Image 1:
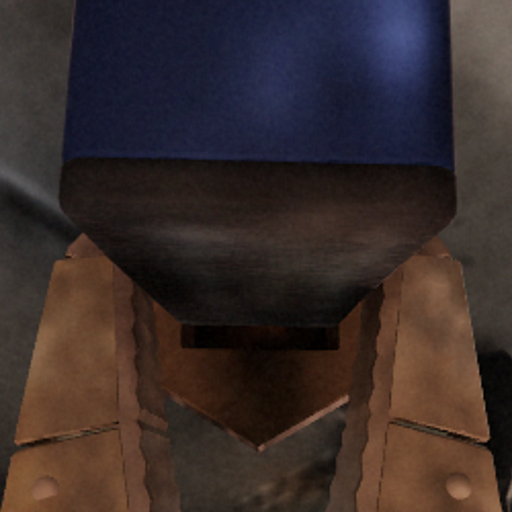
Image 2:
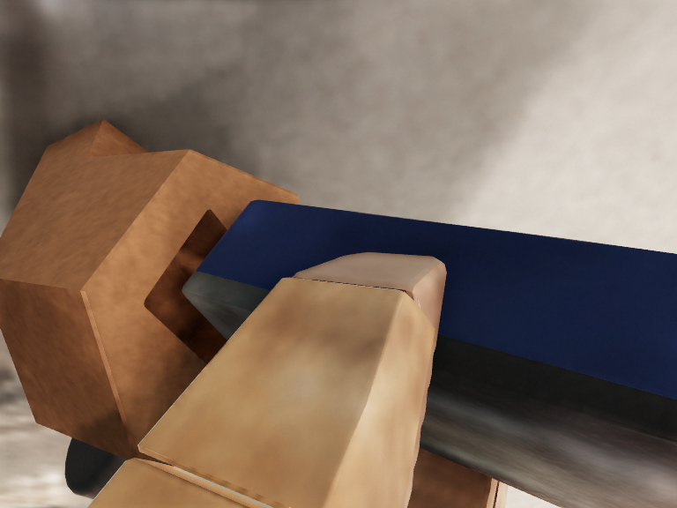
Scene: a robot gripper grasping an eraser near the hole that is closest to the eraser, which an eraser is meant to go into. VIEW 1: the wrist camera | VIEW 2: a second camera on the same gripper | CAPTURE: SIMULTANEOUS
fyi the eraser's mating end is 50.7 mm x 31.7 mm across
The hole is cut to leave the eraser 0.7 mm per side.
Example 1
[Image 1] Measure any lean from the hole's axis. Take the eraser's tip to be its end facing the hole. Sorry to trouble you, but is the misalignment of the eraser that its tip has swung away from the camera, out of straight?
Yes
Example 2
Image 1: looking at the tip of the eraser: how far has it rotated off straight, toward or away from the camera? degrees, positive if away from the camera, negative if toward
+7°
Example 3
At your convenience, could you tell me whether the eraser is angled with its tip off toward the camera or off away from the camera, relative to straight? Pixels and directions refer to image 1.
Away
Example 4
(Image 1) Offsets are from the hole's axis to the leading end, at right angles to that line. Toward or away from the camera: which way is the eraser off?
Away from the camera
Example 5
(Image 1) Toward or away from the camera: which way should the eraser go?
Toward the camera
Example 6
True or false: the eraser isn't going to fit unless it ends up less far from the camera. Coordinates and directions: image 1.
True
